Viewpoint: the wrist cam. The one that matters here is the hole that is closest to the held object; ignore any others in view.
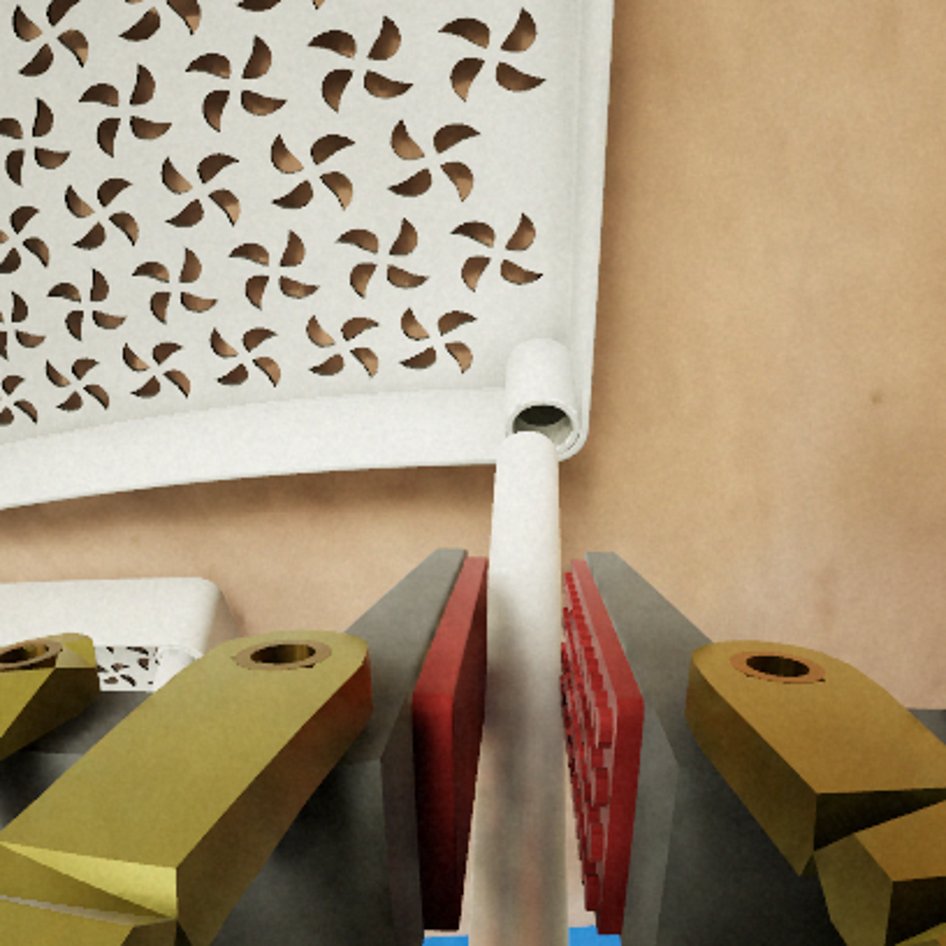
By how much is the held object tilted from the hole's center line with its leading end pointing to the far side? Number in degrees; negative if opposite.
+5
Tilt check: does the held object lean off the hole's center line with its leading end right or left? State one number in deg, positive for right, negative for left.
+1
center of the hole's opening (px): [542, 428]
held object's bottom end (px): [527, 455]
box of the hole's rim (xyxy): [513, 405, 571, 451]
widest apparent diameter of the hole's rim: 59 px
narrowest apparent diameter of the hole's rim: 45 px
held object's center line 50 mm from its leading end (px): [523, 640]
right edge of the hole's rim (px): [572, 428]
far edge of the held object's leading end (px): [528, 479]
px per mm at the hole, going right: 4.8
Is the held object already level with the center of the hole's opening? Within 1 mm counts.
no
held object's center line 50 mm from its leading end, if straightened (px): [529, 657]
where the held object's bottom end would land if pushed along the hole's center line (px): [527, 429]
